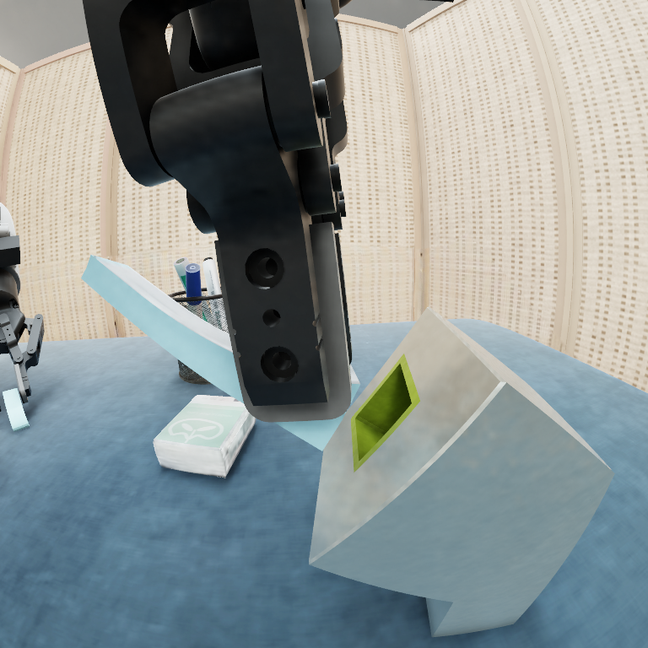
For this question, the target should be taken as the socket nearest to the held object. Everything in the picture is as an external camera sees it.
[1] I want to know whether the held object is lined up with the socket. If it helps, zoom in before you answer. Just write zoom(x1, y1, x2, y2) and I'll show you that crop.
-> zoom(120, 180, 500, 560)
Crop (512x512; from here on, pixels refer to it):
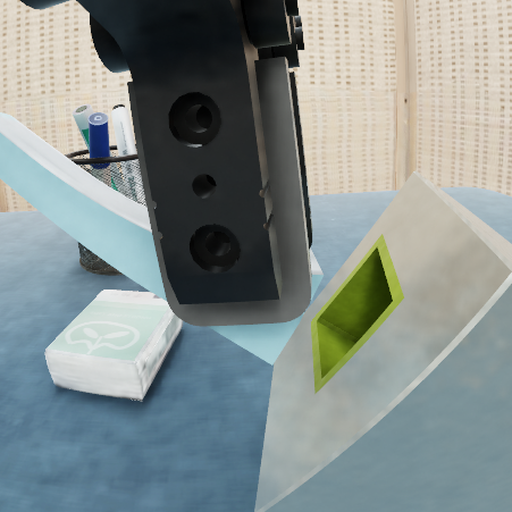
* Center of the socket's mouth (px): [349, 311]
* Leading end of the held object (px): [294, 308]
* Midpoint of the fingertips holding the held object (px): [249, 243]
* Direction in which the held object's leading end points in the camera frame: [0.85, 0.52, 0.07]
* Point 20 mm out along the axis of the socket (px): [268, 262]
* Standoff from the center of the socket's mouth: 0.0118 m
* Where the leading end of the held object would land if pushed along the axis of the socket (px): [344, 337]
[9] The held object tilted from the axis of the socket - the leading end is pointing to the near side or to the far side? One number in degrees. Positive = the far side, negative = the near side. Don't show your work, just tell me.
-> -1
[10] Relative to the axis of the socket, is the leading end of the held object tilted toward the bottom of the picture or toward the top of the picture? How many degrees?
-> Up, 1°
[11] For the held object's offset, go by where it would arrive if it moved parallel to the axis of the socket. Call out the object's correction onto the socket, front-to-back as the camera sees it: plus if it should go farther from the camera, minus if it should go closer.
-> +4.7 mm
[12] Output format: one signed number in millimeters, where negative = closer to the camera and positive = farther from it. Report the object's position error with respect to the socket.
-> -4.7
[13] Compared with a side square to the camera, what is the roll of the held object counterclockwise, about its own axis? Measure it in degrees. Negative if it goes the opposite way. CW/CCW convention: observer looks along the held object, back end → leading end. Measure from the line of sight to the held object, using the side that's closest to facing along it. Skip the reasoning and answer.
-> -14
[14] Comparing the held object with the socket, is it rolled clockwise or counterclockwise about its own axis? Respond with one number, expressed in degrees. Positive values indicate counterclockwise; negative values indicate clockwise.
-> 14
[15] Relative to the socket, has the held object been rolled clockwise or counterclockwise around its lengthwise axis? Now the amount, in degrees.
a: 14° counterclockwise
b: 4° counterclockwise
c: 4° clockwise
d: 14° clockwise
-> a
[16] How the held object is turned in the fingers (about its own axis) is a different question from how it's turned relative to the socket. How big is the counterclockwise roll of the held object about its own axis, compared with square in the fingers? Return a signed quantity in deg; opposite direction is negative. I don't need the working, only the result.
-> 11
